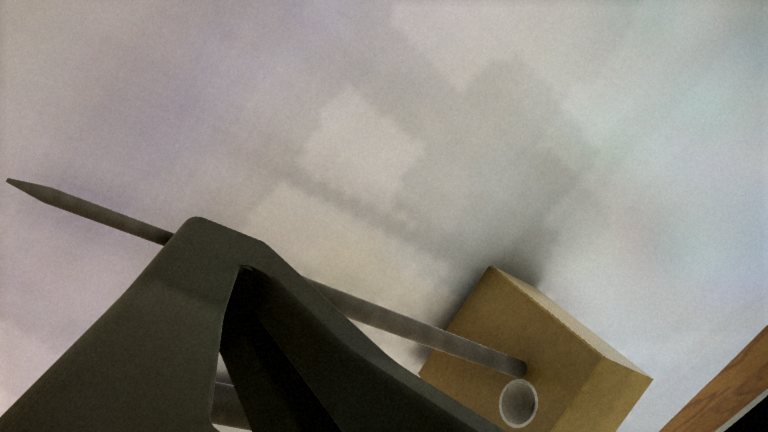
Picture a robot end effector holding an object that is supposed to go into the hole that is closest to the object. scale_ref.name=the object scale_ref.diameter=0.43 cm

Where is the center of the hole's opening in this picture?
(517, 403)
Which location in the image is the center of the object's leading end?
(519, 369)
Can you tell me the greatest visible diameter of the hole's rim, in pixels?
43 px
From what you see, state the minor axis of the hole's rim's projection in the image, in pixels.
33 px
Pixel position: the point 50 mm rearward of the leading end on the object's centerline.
(363, 311)
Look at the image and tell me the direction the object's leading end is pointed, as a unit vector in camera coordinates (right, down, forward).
[0.74, 0.38, 0.55]
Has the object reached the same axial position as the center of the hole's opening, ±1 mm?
yes
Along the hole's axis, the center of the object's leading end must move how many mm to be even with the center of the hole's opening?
0.5 mm
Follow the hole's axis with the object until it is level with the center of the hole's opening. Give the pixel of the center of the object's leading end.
(520, 369)
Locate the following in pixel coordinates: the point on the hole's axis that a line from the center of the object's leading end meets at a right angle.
(516, 402)
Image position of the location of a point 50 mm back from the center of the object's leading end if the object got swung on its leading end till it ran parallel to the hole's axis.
(361, 310)
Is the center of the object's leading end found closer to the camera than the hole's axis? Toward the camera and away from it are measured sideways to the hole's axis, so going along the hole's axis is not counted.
no
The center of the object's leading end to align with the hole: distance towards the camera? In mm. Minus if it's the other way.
1.8
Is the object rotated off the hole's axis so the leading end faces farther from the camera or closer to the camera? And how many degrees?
farther, 1°
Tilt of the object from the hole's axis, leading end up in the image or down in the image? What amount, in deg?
0°
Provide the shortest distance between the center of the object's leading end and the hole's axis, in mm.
7.9 mm
